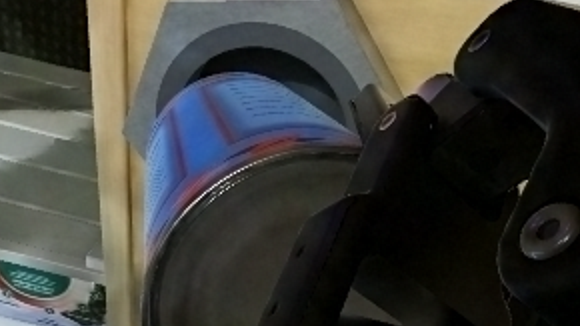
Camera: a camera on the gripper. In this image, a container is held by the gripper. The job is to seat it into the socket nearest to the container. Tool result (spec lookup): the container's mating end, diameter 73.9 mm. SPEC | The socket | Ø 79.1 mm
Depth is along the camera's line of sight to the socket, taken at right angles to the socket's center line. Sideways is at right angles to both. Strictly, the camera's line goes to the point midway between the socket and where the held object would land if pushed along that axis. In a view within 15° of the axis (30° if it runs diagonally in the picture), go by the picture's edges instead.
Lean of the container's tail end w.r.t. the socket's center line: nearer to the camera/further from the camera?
nearer

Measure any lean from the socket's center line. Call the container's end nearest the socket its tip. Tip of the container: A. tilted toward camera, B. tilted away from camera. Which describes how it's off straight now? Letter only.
B

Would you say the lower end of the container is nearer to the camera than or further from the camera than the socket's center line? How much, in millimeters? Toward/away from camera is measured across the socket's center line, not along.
3.5 mm further

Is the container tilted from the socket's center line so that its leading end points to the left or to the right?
left
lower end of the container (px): (237, 162)
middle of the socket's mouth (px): (260, 135)
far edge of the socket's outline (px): (227, 198)
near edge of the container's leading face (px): (270, 78)
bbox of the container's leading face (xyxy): [146, 72, 321, 241]
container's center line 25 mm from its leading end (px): (247, 182)
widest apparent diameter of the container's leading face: 176 px
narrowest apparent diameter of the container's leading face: 168 px
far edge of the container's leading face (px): (206, 239)
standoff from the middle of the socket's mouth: 26.1 mm
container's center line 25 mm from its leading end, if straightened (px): (221, 191)
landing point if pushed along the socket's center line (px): (250, 137)
